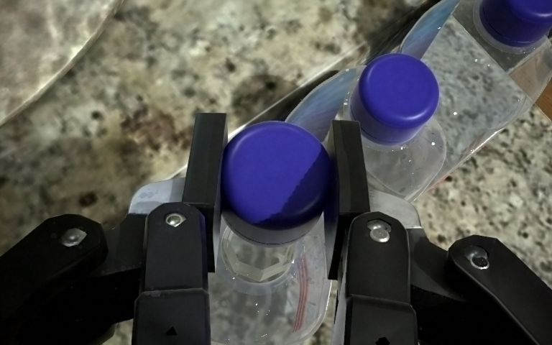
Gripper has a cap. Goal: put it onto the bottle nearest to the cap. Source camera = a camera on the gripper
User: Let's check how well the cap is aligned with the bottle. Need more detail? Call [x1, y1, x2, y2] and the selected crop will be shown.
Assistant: [150, 90, 340, 280]
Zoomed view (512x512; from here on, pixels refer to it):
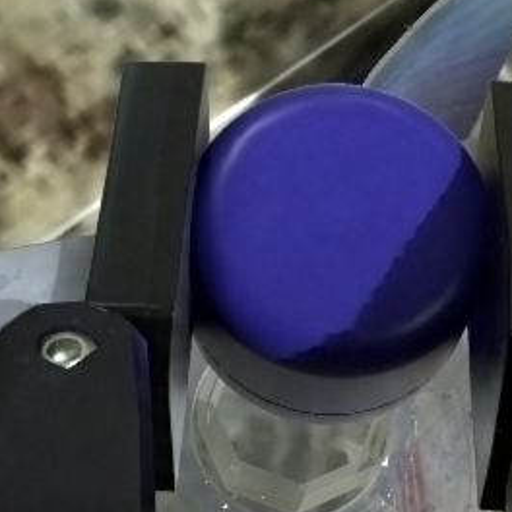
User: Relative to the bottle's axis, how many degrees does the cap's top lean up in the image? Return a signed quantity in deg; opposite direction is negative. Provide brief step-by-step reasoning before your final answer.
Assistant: Leading end at [325, 287]
20 mm back along its center line: [341, 215]
If it were straight, that would be at [343, 229]
The difference has a component of 14.1 px up in the image
At about 10.43 px/mm, that's 14.1 / 10.43 = 1.4 mm
Its top leans asin(1.4 / 20) = 4° that way, so its leading end points down in the image
Answer: 4
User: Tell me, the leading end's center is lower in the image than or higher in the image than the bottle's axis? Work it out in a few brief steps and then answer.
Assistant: Leading end at [325, 287], bottle at [300, 395]
Gap along the axis ≈ 28.2 mm
Pushed straight on, it lands at [306, 349]
Its miss has a component of 46.2 px up in the image
Scale that way ≈ 8.23 px/mm
Offset = 46.2 / 8.23 = 5.6 mm
Answer: Higher
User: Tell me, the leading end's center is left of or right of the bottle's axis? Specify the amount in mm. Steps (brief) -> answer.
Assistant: Leading end at [325, 287], bottle at [300, 395]
Gap along the axis ≈ 28.2 mm
Pushed straight on, it lands at [306, 349]
Its miss has a component of 6.3 px right
Scale that way ≈ 8.4 px/mm
Offset = 6.3 / 8.4 = 0.8 mm
Answer: 0.8 mm right
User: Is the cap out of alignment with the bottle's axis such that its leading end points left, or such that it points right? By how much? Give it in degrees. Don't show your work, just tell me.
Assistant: 1° right
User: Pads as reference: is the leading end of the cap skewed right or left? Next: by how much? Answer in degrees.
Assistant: 1° left
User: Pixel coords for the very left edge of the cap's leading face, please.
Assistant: [183, 284]
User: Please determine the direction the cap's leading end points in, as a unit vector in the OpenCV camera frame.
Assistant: [-0.08, 0.37, 0.93]
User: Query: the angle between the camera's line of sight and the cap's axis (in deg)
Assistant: 20
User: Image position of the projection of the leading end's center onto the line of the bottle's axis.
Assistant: [318, 340]
